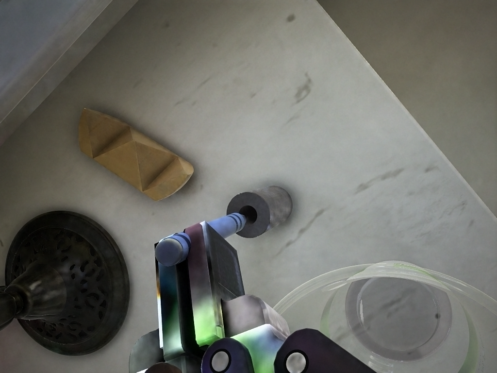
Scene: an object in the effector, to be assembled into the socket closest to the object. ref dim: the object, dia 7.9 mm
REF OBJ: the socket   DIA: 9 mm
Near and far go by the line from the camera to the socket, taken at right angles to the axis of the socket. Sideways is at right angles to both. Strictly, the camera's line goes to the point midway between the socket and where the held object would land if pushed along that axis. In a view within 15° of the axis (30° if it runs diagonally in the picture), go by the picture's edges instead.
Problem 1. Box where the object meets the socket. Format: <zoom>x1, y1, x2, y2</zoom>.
<zoom>180, 160, 280, 260</zoom>
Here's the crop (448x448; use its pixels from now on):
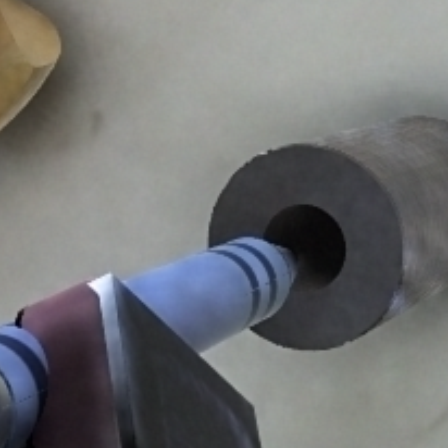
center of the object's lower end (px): [282, 264]
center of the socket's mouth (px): [303, 248]
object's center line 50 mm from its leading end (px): [118, 338]
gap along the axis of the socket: 7.1 mm
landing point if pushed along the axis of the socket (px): [304, 256]
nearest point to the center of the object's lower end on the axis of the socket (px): [281, 256]
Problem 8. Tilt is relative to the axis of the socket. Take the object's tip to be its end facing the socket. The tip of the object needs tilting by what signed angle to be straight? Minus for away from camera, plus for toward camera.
+4°
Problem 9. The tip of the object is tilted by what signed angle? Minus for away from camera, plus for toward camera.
-4°
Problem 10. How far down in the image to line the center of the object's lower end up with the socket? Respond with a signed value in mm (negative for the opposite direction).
-0.8
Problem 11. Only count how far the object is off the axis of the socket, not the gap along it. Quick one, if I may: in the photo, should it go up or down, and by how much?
Up, 0.8 mm
